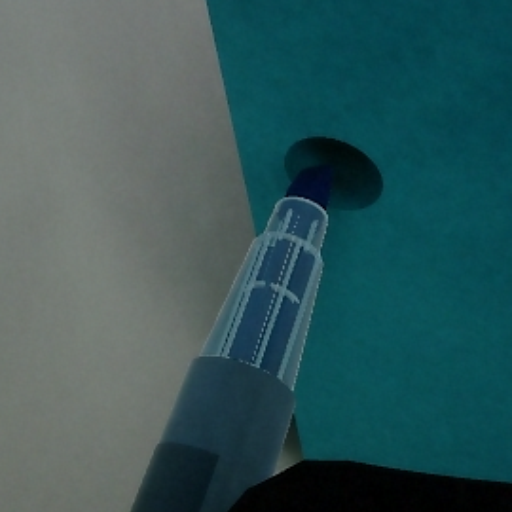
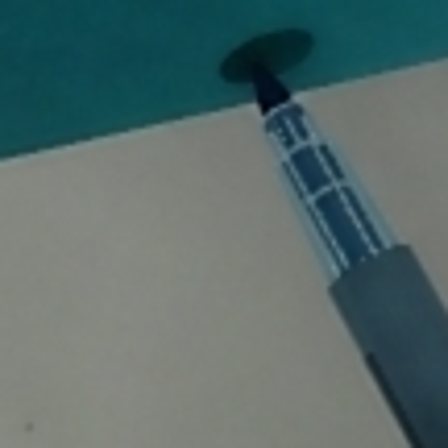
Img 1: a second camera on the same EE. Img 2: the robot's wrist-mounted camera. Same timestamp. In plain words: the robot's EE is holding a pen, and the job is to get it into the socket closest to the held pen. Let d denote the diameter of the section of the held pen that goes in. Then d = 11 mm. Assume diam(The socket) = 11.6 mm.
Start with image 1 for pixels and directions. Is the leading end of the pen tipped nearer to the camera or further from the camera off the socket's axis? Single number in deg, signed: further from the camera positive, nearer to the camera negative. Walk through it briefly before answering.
Leading end at (318, 167)
30 mm back along its center line: (232, 412)
If it were straight, that would be at (214, 391)
The difference has a component of 13.4 px further from the camera
At about 4.45 px/mm, that's 13.4 / 4.45 = 3.0 mm
Its tail end leans asin(3.0 / 30) = 6° that way, so its leading end points nearer to the camera
Answer: -6

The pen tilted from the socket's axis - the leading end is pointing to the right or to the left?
left

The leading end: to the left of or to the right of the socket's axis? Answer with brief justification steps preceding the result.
Leading end at (318, 167), socket at (332, 174)
Gap along the axis ≈ 0.4 mm
Pushed straight in, it lands at (319, 165)
Its miss has a component of 16.1 px to the left
Scale that way ≈ 8.89 px/mm
Offset = 16.1 / 8.89 = 1.8 mm
Answer: left

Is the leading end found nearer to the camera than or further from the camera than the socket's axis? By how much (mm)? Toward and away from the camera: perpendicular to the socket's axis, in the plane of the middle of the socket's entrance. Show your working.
Image 1: leading end at (318, 167), socket at (332, 174)
Image 2: leading end at (256, 69), socket at (267, 57)
Let g be the gap along the axis, d the offset away from image 1's camera, and s the offset to the right in image 1
s ≈ -1.8 mm
In image 1 it looks -0.1 mm out along the axis: 0.76 g + 0.64 d + 0.01 s = -0.1
In image 2 it looks -1.7 mm across the axis (right is positive): 0.73 d + 0.68 s = -1.7
Solving: g = 0.4 mm, d = -0.7 mm
Answer: 0.7 mm nearer

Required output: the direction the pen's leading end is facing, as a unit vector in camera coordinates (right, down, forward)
[0.34, -0.78, 0.52]

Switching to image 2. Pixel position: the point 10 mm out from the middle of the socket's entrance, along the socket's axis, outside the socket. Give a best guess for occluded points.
(298, 135)

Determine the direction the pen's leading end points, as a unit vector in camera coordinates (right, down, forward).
[-0.49, -0.87, 0.11]

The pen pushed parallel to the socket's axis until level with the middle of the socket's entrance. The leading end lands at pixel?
(255, 66)
